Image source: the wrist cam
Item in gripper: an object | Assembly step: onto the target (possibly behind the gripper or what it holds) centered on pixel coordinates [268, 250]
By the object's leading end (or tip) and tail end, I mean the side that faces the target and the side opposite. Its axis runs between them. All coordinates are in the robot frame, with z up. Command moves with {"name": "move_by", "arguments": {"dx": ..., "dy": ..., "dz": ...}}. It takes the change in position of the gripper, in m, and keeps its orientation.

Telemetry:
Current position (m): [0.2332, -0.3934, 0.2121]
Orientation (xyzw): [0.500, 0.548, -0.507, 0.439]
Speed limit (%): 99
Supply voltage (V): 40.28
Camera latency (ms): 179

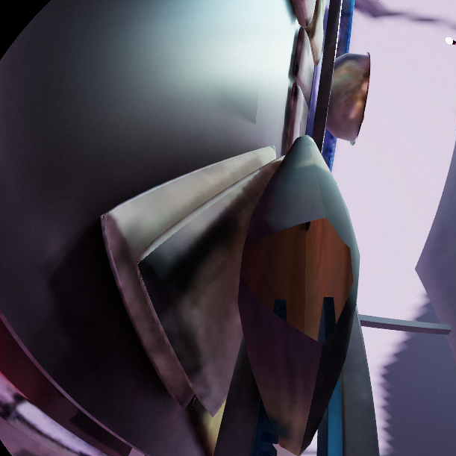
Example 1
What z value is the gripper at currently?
0.2121

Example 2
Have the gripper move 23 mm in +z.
{"name": "move_by", "arguments": {"dx": 0.0000, "dy": 0.0000, "dz": 0.0230}}
